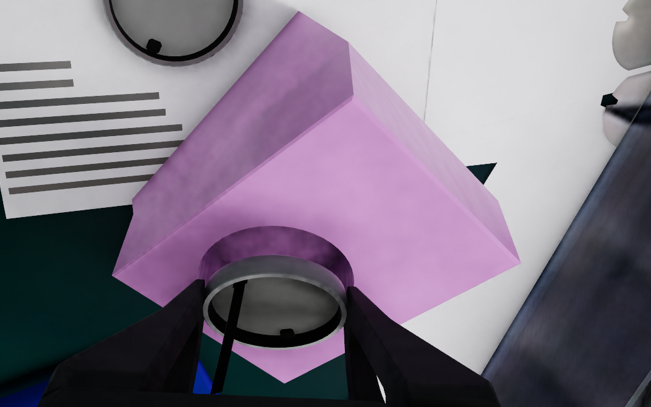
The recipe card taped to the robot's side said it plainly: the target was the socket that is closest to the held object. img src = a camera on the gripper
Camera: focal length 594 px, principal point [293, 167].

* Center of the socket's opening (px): [275, 282]
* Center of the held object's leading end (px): [275, 291]
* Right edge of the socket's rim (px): [353, 287]
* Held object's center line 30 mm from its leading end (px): [271, 376]
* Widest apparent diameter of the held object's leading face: 136 px
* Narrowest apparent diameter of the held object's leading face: 75 px
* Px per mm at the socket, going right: 2.9
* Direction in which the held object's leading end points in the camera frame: [0.02, -0.71, 0.70]
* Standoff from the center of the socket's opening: 3.7 mm
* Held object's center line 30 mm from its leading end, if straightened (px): [270, 369]
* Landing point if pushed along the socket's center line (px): [276, 283]

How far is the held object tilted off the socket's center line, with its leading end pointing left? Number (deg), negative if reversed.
1.0

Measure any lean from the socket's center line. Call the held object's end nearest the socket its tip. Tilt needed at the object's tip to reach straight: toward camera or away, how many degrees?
Away, 7.5°

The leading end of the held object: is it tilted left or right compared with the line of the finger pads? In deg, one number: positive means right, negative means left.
0.3
